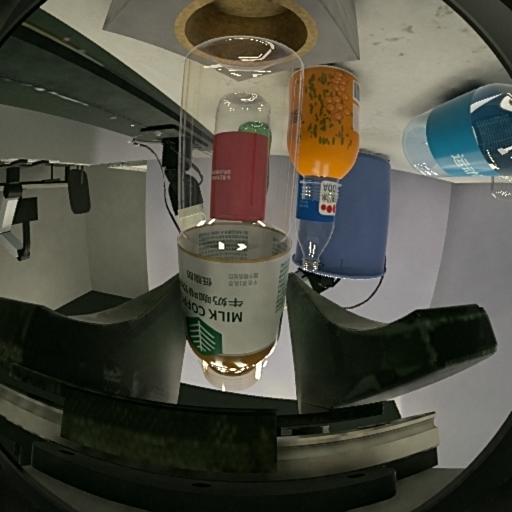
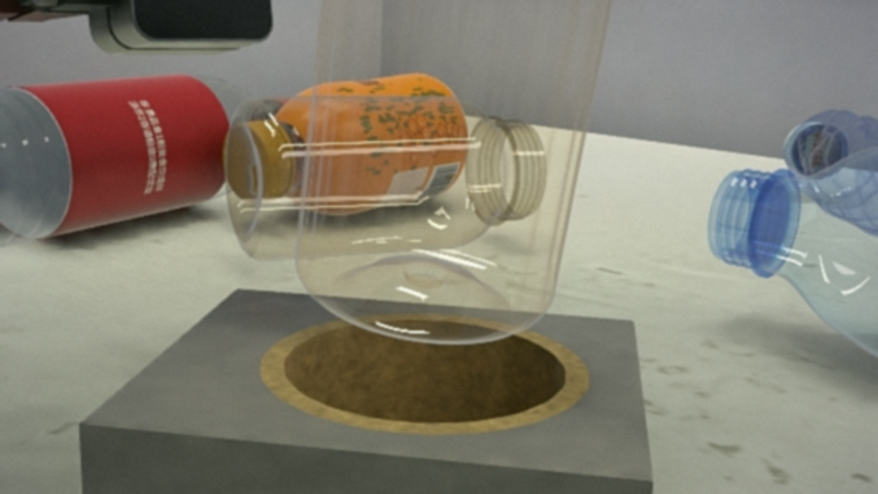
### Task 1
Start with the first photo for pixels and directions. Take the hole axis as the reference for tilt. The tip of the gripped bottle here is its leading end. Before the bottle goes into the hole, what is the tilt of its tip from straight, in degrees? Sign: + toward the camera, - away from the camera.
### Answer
+9°
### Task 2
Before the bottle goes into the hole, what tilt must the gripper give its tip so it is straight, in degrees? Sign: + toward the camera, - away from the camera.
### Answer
-9°
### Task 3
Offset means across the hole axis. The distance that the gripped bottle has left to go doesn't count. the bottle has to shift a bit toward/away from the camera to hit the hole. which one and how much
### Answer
away, 2.4 mm
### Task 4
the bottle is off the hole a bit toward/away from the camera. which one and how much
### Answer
toward, 2.4 mm
